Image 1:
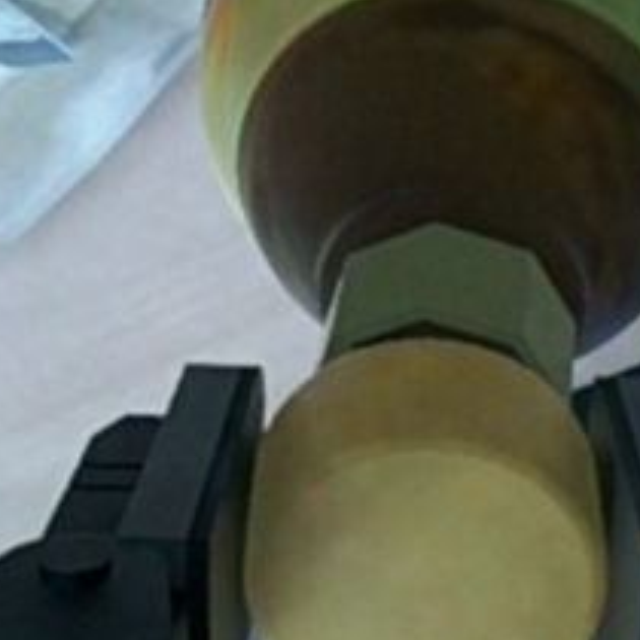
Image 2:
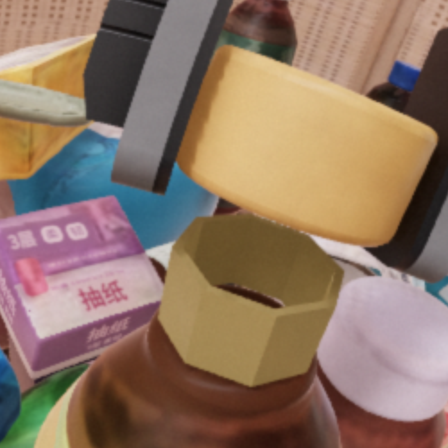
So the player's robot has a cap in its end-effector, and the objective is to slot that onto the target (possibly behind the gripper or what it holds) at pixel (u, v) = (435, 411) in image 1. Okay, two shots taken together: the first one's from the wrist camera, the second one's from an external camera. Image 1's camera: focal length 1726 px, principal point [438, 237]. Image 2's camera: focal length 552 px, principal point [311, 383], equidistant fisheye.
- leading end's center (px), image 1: [424, 482]
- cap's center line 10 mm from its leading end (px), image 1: [424, 548]
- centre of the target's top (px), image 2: [262, 258]
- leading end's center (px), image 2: [282, 195]
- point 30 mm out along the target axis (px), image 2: [333, 56]
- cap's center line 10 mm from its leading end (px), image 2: [312, 127]
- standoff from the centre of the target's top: 10.0 mm
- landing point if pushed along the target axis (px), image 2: [262, 256]
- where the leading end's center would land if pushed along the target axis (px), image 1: [435, 408]
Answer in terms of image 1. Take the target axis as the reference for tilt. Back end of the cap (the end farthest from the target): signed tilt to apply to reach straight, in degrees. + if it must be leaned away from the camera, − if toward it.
12°
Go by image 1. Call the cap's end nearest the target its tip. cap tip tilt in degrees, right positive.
-5
